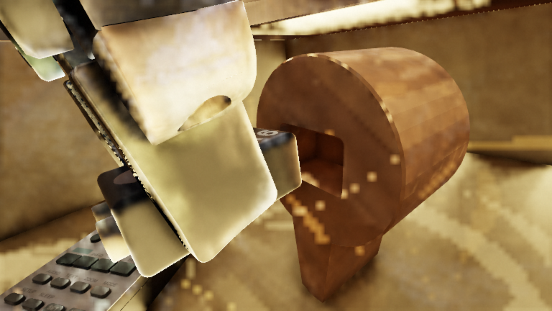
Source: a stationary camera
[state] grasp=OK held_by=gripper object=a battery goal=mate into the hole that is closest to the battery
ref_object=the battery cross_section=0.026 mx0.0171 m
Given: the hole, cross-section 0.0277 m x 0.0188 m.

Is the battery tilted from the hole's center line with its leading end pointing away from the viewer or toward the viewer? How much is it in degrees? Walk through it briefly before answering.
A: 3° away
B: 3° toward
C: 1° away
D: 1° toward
If it were straight, the battery would be seen about 58° from end-on
It's seen about 55° from end-on
Its back end leans 58 - 55 = 3° toward the viewer, so its leading end points away from the viewer
Answer: A
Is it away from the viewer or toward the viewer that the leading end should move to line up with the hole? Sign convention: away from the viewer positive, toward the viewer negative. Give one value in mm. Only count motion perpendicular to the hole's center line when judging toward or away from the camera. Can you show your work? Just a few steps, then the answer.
Leading end at [272, 152], hole at [307, 157]
Gap along the axis ≈ 8.5 mm
Pushed straight in, it lands at [291, 145]
Its miss has a component of 11.0 px away from the viewer
Scale that way ≈ 1.87 px/mm
Offset = 11.0 / 1.87 = 5.9 mm
Answer: -5.9
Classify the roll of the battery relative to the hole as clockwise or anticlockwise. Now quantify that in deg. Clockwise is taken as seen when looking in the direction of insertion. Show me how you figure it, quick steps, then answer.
Across its leading end, its midline runs from [267, 127] to [276, 176]
Matched to the hole, that would run from [269, 127] to [274, 175]
So it's rolled about 5° anticlockwise
Answer: 5° anticlockwise
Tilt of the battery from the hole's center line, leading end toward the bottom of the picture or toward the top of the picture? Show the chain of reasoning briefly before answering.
Leading end at [272, 152]
30 mm back along its center line: [183, 192]
If it were straight, that would be at [178, 185]
The difference has a component of 8.4 px toward the bottom of the picture
At about 3.94 px/mm, that's 8.4 / 3.94 = 2.1 mm
Its back end leans asin(2.1 / 30) = 4° that way, so its leading end points toward the top of the picture
Answer: up
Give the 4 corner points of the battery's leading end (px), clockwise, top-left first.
[244, 124], [297, 131], [304, 185], [253, 168]
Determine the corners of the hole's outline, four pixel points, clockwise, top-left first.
[279, 121], [344, 138], [341, 199], [282, 170]
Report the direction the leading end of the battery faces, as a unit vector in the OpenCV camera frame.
[0.73, -0.34, 0.59]
